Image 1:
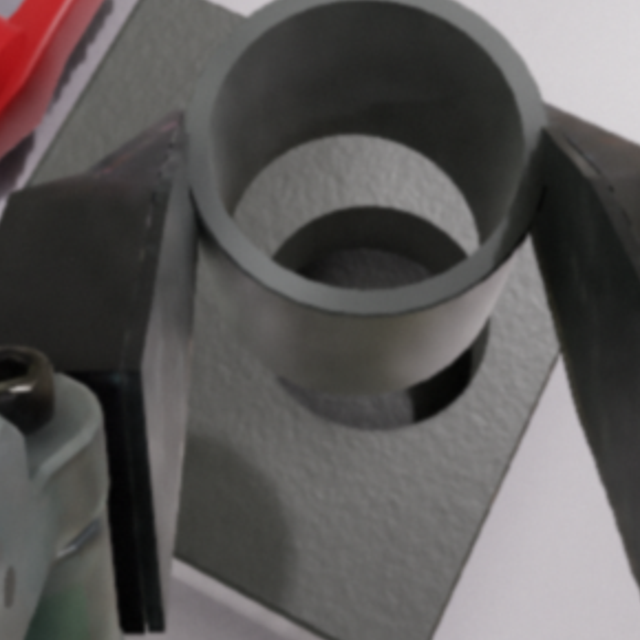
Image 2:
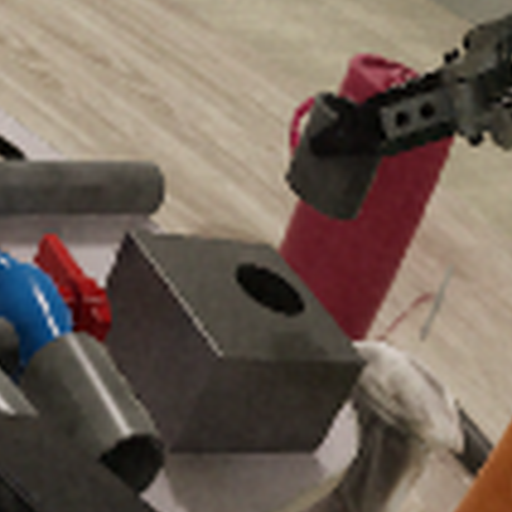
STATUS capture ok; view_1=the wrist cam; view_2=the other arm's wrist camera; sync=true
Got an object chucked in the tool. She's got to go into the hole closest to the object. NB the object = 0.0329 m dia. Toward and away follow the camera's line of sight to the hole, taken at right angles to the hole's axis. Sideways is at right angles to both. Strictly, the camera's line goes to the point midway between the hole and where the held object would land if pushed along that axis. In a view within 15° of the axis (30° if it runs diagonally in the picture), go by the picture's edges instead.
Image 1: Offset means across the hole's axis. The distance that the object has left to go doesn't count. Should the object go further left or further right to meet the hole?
right
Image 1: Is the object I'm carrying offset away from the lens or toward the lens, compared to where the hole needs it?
It's offset toward the lens.
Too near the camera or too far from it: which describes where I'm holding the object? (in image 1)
Too near the camera.
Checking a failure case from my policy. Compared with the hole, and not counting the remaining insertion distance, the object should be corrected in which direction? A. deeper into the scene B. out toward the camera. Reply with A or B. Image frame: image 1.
A
